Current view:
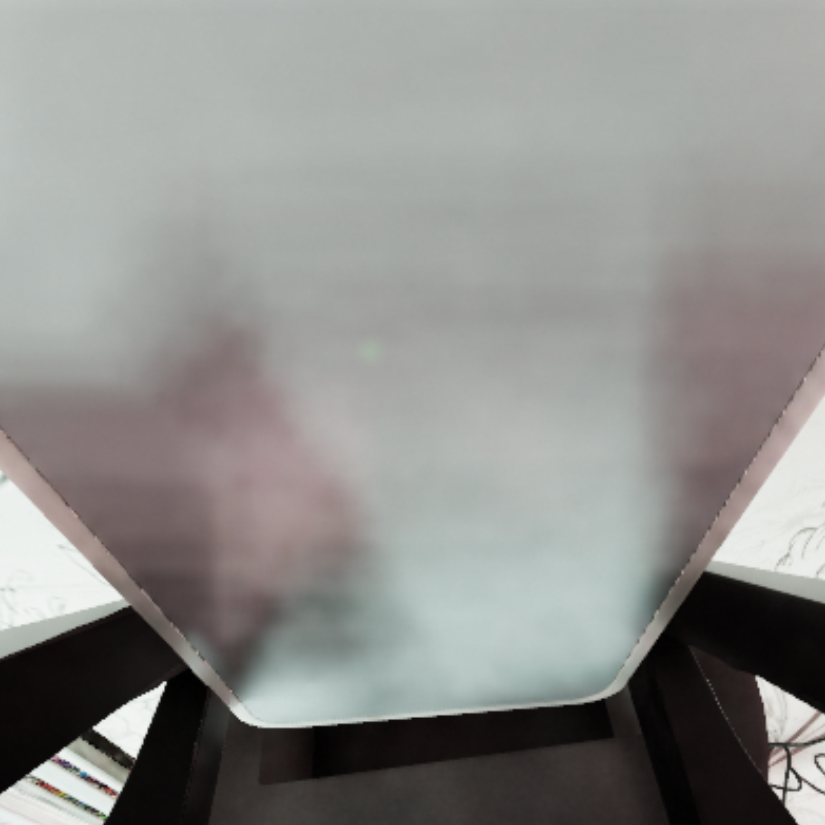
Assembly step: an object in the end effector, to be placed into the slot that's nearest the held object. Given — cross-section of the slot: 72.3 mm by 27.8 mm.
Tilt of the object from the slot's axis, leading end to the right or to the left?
Left

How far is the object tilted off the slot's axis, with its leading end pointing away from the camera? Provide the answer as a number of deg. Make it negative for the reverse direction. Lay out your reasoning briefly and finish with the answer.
Leading end at (430, 662)
50 mm back along its center line: (417, 493)
If it were straight, that would be at (362, 459)
The difference has a component of 43.3 px nearer to the camera
At about 5.51 px/mm, that's 43.3 / 5.51 = 7.9 mm
Its back end leans asin(7.9 / 50) = 9° that way, so its leading end points further from the camera
Answer: 9

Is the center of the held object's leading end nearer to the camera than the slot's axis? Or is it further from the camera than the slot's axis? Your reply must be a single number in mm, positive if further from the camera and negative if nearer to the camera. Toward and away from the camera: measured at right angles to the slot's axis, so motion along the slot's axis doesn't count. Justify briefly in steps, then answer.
Leading end at (430, 662), slot at (440, 693)
Gap along the axis ≈ 7.7 mm
Pushed straight in, it lands at (436, 681)
Its miss has a component of 12.9 px further from the camera
Scale that way ≈ 4.41 px/mm
Offset = 12.9 / 4.41 = 2.9 mm
Answer: 2.9

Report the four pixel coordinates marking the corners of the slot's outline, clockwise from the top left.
(270, 660), (607, 609), (644, 733), (257, 786)

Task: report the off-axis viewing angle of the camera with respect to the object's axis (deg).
23
